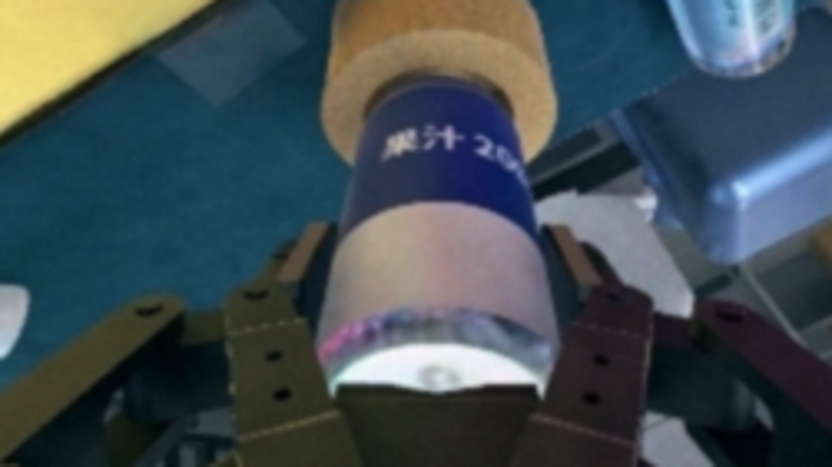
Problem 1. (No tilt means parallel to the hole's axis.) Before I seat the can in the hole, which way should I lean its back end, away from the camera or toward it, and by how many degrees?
Away from the camera, by 13 degrees.
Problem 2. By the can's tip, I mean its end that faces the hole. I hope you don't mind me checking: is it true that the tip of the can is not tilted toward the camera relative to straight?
Yes
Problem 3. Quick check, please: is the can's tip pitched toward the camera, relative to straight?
No
